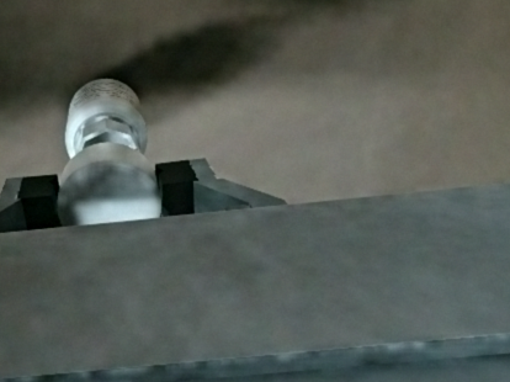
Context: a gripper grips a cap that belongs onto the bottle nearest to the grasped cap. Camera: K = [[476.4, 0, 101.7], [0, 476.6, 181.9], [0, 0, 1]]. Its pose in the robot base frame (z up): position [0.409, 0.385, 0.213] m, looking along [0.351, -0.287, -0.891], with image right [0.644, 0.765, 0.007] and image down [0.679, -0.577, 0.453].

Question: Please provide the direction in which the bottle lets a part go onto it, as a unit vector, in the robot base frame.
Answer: [0.00, 0.00, -1.00]
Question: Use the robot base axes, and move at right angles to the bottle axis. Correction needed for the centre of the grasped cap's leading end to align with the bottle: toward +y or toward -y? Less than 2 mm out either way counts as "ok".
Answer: -y
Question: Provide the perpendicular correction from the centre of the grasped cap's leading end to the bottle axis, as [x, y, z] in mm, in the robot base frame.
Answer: [3.1, -2.6, 0.0]
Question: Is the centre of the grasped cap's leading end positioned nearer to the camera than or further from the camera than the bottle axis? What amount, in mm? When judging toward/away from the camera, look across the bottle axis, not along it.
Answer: nearer, 4.0 mm
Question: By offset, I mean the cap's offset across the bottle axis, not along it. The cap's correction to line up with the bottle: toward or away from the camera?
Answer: Away
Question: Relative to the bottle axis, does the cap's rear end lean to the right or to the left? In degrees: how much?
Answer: left, 0.6°
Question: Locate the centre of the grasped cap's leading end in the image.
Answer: [108, 186]
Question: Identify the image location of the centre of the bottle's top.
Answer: [107, 159]
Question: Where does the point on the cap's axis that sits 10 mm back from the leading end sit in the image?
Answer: [109, 202]
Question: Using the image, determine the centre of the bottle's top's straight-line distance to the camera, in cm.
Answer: 17.4 cm
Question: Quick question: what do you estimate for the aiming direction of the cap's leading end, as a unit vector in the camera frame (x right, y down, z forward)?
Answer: [0.00, -0.44, 0.90]
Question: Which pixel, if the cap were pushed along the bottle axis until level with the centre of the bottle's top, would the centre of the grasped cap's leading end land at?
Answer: [107, 148]
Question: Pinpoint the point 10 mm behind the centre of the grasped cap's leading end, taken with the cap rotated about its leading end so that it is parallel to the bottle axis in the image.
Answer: [109, 203]
